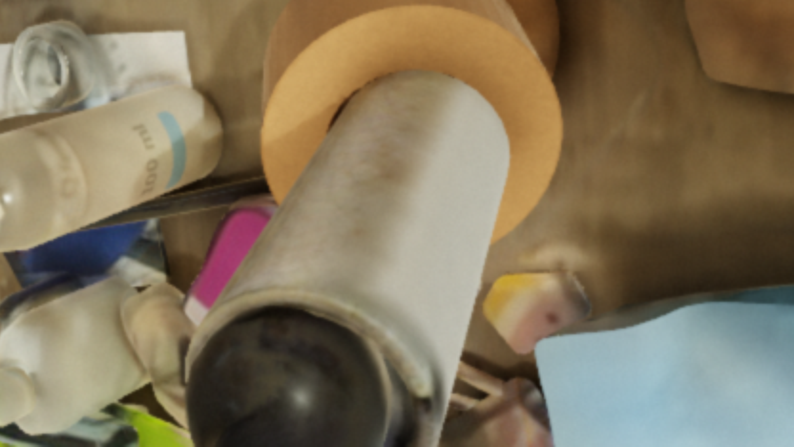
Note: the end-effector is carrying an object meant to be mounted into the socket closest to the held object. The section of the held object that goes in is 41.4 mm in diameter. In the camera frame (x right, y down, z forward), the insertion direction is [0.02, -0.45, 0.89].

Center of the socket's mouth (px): x=410, y=146
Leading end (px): x=421, y=149
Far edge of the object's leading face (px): x=436, y=226
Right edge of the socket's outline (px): x=496, y=127
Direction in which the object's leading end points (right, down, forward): [0.30, -0.36, 0.88]
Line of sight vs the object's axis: 26°
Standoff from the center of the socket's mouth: 7.9 mm
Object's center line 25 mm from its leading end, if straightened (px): x=435, y=206
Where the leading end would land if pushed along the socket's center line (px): x=417, y=133

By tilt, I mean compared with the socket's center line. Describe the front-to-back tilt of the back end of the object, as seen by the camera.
Leaning toward the camera

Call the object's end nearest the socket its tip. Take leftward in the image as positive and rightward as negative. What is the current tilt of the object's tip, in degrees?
-15°

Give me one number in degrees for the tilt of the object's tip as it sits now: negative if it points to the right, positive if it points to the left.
-15°

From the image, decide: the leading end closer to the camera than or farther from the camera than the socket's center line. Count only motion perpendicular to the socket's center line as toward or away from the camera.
Closer

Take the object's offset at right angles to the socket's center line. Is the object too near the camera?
Yes
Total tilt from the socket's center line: 17°
